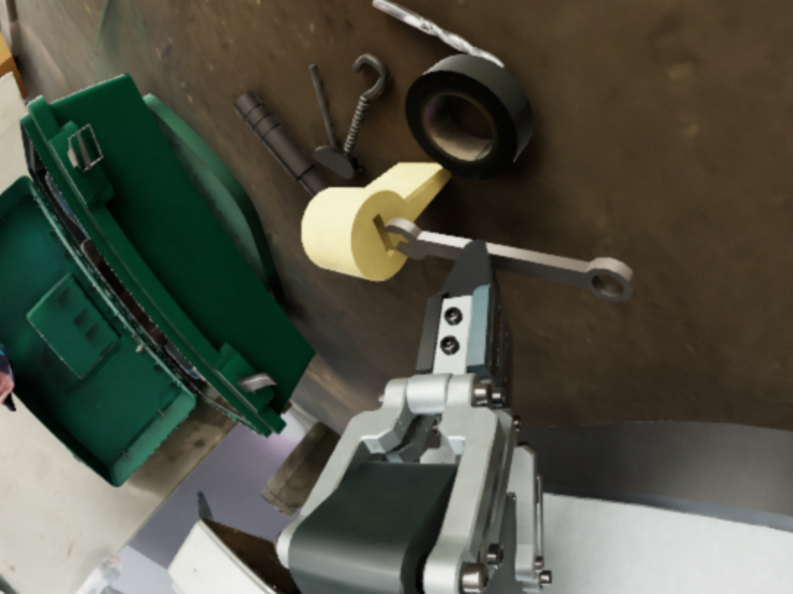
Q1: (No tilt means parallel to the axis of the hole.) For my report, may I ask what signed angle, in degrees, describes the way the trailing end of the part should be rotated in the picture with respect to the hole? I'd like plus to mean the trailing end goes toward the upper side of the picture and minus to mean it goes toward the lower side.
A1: +2°
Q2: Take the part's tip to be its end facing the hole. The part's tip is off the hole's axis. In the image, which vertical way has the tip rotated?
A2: Up
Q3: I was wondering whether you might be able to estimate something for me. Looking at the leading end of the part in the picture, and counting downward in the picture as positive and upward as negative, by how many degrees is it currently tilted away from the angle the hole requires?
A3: -2°
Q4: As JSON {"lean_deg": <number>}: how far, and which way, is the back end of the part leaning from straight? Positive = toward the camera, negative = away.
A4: {"lean_deg": 3}
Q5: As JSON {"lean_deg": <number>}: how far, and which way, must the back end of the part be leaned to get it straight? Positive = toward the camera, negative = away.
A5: {"lean_deg": -3}
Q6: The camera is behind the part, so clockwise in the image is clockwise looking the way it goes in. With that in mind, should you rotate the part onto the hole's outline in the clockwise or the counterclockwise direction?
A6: Rotate it in the clockwise direction.
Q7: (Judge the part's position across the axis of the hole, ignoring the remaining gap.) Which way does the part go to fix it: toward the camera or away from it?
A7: Away from the camera, 2.1 mm.
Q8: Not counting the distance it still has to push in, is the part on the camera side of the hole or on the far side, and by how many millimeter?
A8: On the camera side, 2.1 mm.
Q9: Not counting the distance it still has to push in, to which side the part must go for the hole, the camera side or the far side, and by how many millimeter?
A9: To the far side, 2.1 mm.
